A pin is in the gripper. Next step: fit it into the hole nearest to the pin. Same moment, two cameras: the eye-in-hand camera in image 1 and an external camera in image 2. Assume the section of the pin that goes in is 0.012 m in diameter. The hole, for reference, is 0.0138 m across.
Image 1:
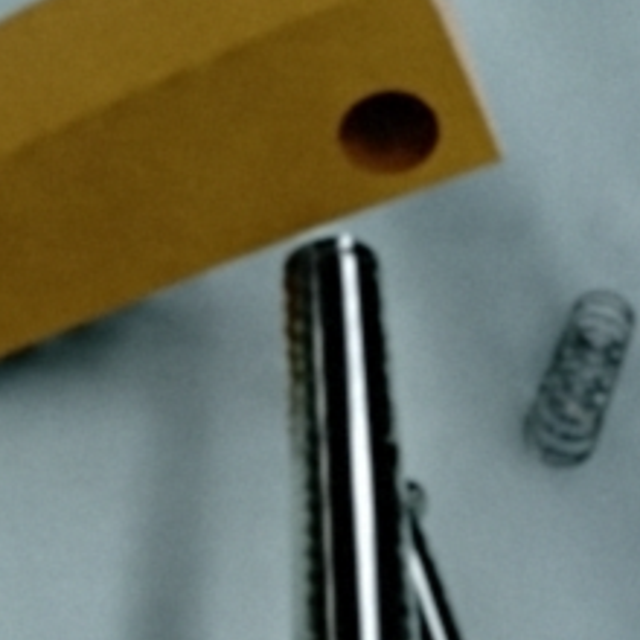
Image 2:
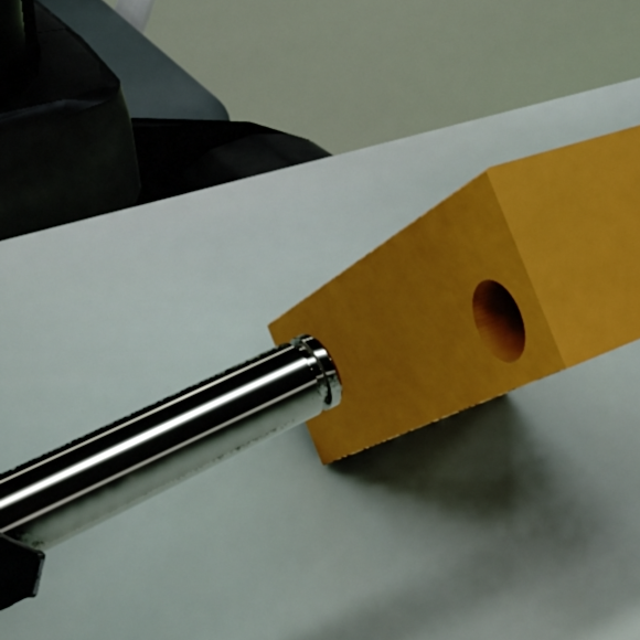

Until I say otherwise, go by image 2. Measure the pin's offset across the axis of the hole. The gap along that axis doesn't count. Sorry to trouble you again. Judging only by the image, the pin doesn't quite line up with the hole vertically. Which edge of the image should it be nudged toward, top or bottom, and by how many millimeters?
Bottom, 2.5 mm
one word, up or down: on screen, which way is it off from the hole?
up
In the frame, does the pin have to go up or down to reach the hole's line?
It has to go down in the frame.
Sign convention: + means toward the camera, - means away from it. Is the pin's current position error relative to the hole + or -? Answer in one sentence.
The error is -.
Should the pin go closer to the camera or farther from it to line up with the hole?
Closer
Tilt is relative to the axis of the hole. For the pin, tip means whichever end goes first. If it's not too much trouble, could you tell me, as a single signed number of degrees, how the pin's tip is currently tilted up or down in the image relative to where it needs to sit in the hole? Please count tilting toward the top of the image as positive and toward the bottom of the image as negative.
+6°
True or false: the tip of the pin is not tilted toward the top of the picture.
False
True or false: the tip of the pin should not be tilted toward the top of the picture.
True
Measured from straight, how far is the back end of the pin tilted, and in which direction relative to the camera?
2°, away from the camera
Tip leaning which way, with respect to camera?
Toward the camera.
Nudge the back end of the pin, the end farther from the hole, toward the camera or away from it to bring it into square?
Toward the camera
